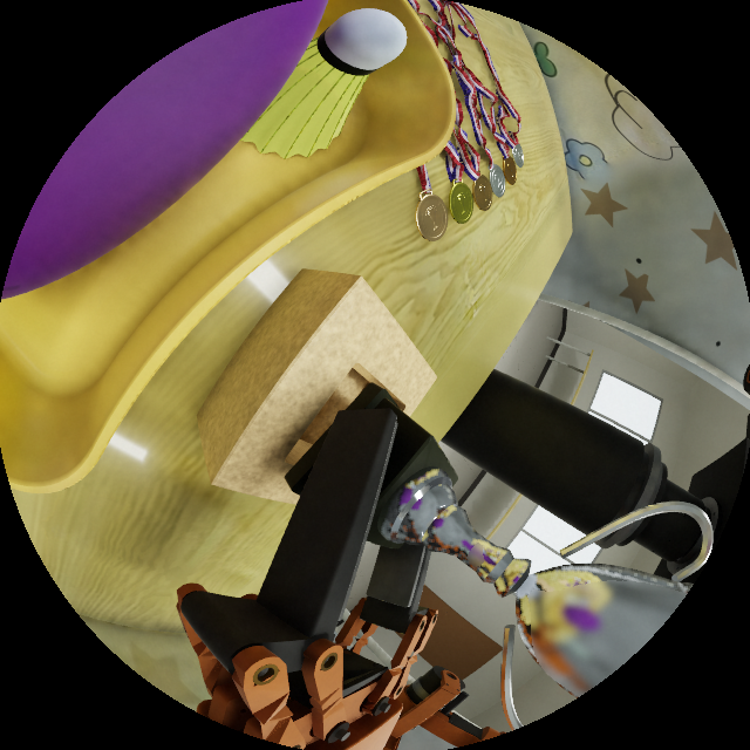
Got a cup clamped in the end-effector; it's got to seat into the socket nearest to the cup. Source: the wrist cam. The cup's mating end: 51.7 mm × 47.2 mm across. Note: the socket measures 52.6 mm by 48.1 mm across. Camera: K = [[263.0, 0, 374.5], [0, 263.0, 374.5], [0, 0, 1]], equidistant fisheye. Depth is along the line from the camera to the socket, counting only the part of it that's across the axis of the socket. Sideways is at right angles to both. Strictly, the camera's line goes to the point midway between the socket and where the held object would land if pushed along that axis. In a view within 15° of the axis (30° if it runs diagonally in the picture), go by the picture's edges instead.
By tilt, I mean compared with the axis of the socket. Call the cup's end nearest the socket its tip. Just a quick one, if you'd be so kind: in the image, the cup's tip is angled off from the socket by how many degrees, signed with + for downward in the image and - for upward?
+1.7°
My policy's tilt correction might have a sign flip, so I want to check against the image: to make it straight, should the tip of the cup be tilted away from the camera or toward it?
The tip should be tilted toward the camera.
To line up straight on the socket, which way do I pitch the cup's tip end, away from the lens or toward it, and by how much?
Toward the lens, 5.2°
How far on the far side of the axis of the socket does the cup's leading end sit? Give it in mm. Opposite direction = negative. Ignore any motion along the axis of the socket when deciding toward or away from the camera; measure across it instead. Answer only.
-0.6
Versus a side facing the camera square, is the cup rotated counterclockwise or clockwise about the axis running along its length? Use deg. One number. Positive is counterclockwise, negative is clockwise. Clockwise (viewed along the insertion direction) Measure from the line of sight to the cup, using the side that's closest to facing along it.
1.8
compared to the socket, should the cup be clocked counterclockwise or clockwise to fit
counterclockwise
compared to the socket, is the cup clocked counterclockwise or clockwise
clockwise
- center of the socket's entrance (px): (352, 431)
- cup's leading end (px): (358, 456)
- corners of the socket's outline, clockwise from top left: (357, 361), (406, 406), (349, 482), (283, 461)
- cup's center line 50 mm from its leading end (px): (444, 528)
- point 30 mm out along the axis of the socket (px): (394, 469)
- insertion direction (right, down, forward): [-0.62, -0.38, 0.69]
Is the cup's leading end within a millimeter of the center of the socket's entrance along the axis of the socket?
no
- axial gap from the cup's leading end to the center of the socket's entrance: 12.6 mm
